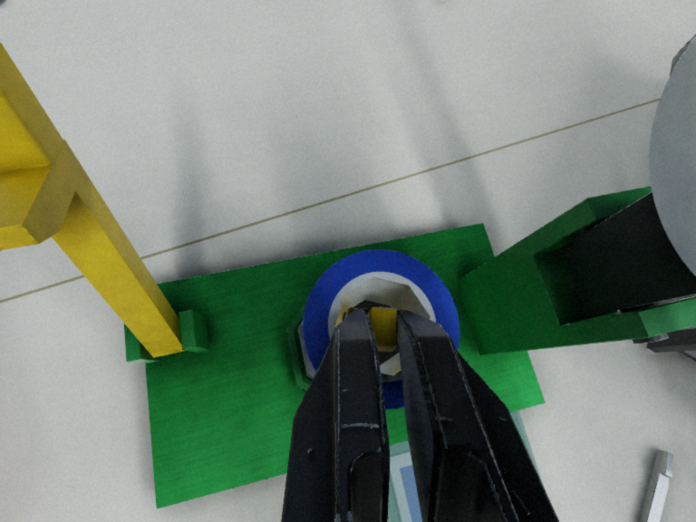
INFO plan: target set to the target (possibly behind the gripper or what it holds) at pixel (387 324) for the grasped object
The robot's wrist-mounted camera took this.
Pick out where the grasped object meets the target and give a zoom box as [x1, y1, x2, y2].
[310, 280, 420, 390]
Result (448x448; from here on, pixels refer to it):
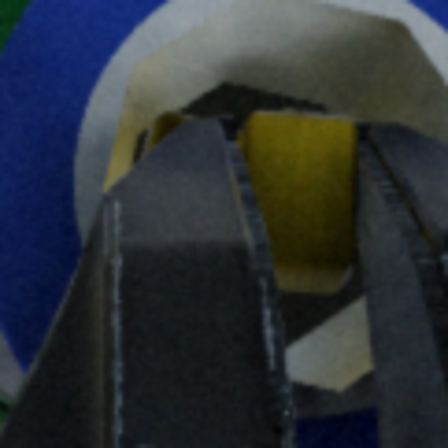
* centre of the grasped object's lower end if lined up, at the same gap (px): [341, 164]
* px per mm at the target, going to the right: 12.6

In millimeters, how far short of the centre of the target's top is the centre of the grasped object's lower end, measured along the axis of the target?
Can't tell exactly from nearly end-on: roughly 5 to 18 mm. A look from the side would help.

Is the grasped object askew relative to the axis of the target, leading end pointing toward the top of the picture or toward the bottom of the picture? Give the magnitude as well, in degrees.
down, 9°
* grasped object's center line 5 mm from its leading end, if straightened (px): [305, 210]
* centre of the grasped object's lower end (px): [292, 217]
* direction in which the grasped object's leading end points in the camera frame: [0.02, 0.43, 0.90]

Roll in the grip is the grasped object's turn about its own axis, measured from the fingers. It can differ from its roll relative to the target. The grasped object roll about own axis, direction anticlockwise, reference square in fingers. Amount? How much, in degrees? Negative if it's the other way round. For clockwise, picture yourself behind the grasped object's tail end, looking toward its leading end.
-6

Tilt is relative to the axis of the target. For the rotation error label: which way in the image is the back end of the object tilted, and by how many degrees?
Left, 6°

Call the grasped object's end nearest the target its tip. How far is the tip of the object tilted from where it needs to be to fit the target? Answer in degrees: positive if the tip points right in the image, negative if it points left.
+6°

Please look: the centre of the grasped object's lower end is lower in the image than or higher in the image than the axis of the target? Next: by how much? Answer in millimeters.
lower, 3.8 mm
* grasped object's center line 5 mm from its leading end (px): [297, 198]

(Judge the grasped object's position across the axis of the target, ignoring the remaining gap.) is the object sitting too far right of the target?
no

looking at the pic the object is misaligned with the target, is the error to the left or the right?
to the left
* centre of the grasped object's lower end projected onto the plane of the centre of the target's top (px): [272, 228]
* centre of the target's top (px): [318, 179]
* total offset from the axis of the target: 5.3 mm
